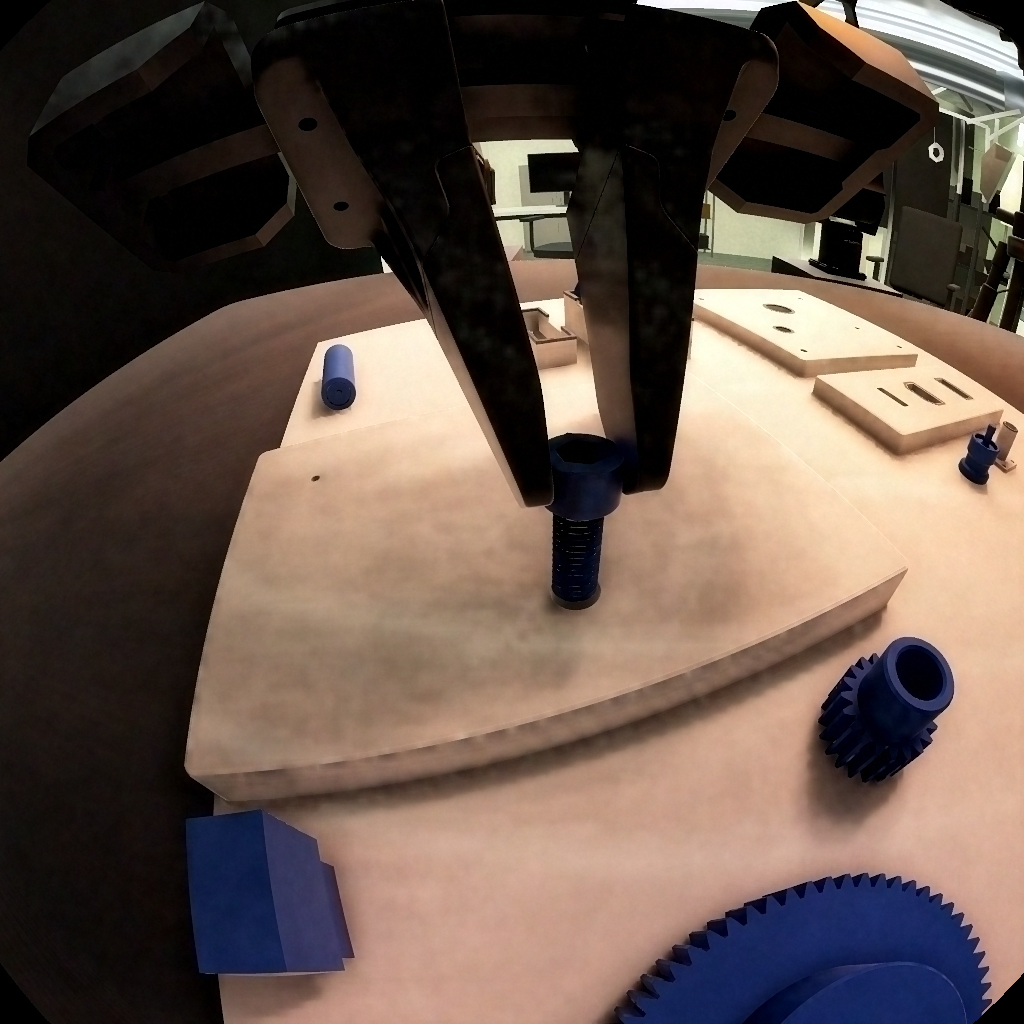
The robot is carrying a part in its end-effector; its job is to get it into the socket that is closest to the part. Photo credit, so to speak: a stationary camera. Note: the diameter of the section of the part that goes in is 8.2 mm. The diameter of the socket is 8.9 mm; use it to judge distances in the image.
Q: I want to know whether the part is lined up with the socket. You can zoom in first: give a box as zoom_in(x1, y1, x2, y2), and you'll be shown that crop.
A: zoom_in(470, 430, 700, 660)
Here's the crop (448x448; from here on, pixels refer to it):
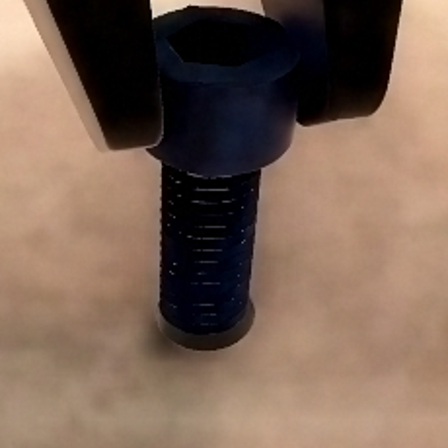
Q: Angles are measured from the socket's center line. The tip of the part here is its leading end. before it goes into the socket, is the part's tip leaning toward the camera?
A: yes
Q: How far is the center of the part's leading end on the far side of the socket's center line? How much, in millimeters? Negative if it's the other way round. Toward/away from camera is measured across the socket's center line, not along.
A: -0.1
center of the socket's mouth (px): [205, 312]
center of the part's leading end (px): [203, 306]
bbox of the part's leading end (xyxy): [159, 276, 246, 338]
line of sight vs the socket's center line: 41°
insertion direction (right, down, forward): [0.08, 0.77, 0.63]
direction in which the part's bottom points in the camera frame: [0.03, 0.81, 0.59]
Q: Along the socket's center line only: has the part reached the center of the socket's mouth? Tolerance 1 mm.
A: yes
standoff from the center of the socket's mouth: 0.9 mm
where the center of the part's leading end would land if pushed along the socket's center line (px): [203, 312]
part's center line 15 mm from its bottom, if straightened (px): [205, 185]
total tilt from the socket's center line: 4°
